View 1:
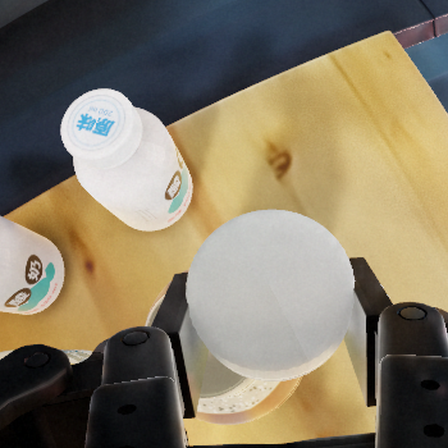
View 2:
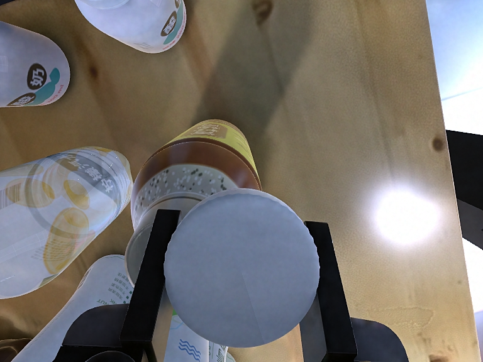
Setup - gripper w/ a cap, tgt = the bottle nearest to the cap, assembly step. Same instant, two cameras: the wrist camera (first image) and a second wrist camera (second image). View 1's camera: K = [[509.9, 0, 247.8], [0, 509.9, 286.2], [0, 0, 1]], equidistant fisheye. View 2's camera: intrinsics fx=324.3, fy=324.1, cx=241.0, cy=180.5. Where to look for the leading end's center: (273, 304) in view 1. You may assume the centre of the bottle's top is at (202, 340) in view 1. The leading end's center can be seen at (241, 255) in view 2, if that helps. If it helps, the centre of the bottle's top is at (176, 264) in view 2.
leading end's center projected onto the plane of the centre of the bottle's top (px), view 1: (273, 306)
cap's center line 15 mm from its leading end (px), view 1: (269, 285)
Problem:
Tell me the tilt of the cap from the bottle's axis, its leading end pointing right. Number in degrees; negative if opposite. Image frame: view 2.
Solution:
3
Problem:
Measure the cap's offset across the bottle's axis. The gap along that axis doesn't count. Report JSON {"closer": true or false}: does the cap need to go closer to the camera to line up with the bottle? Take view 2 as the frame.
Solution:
{"closer": false}
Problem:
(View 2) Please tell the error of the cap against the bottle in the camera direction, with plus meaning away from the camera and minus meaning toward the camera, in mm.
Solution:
-9.2 mm
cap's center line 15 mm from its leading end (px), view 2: (241, 272)
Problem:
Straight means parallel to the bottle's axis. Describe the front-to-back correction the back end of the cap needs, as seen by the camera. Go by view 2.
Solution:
Leaning away from the camera
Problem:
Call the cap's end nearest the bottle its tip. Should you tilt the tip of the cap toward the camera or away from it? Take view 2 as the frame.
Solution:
toward
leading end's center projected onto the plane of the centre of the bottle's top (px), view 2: (241, 246)
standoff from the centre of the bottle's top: 5.3 mm
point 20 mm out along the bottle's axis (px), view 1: (188, 339)
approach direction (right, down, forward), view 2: [-0.02, -0.25, 0.97]
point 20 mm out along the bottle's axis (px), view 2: (162, 304)
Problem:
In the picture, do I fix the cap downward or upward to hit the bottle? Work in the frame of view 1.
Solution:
Fix it downward in the picture.
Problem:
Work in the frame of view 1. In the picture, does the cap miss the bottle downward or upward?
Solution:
It misses upward in the picture.
